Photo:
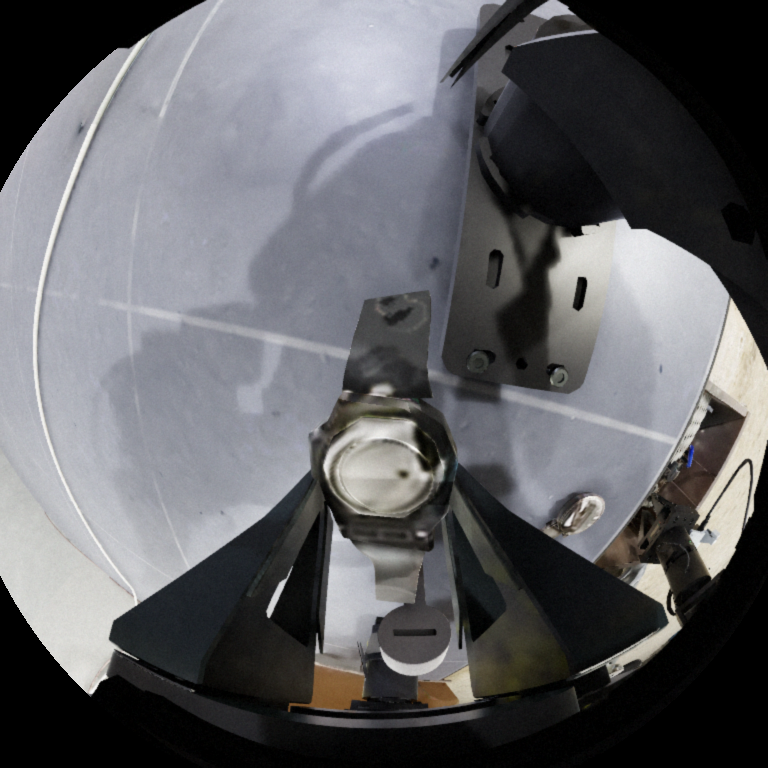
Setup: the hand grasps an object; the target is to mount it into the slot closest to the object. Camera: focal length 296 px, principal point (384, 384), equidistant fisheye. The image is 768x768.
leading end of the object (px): (395, 601)
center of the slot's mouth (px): (414, 632)
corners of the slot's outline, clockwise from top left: (392, 629), (436, 628), (436, 635), (392, 636)
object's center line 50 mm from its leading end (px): (392, 548)
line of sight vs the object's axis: 27°
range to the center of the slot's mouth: 17.1 cm
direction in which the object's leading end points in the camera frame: [0.05, 0.93, 0.35]
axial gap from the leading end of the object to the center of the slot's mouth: 7.3 mm
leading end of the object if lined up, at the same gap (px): (414, 627)
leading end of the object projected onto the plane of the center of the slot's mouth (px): (395, 606)
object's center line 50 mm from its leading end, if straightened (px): (391, 548)
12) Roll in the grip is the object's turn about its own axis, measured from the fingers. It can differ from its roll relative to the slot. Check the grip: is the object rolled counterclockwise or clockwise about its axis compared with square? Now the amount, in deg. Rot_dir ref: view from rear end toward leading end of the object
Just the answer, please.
clockwise, 9°
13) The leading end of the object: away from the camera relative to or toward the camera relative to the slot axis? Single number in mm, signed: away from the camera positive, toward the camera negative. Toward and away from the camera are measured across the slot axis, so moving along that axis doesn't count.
17.2
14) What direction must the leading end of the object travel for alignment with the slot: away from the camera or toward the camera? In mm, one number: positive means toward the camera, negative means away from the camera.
17.2
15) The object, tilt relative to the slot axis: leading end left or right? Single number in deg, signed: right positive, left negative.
0
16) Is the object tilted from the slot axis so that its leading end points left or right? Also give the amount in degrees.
0°
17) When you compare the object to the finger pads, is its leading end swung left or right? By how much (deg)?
right, 1°
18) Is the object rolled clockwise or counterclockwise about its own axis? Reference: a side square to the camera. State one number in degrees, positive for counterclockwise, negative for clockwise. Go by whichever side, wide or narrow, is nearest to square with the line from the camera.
-9
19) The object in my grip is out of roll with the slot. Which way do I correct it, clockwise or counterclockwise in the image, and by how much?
Counterclockwise, by 4°.
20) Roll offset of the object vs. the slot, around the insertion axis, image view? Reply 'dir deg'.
cw 4
